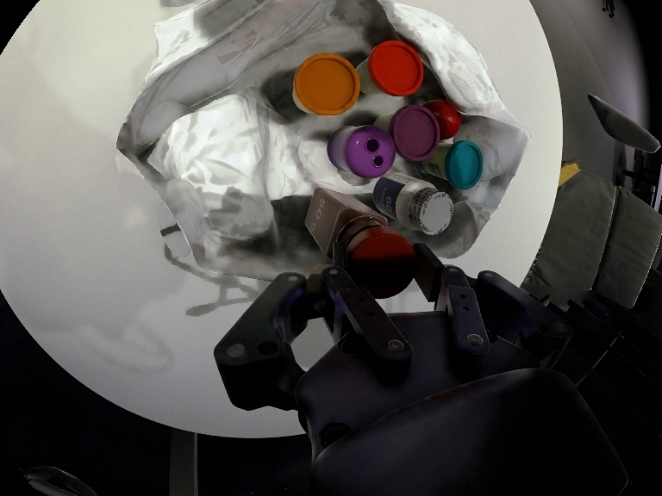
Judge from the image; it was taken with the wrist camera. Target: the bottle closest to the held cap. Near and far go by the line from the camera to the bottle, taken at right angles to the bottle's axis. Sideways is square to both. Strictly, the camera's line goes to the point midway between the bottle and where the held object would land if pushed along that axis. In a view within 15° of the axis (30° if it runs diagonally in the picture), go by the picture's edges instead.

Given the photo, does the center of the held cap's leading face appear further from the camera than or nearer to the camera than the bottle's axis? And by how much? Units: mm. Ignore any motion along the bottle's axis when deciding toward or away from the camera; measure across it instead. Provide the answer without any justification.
0.4 mm further
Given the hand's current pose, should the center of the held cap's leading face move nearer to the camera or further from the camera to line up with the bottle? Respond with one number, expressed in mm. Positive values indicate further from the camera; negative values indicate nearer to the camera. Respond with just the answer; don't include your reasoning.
-0.4
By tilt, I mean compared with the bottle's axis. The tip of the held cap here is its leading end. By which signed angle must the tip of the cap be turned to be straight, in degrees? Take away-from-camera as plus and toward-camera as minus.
-14°
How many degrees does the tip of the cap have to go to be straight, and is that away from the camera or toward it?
14°, toward the camera
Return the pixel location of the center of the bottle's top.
[371, 251]
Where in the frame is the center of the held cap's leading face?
[378, 259]
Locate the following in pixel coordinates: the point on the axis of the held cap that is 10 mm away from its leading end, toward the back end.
[381, 265]
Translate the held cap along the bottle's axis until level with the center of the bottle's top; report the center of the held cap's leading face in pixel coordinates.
[371, 252]
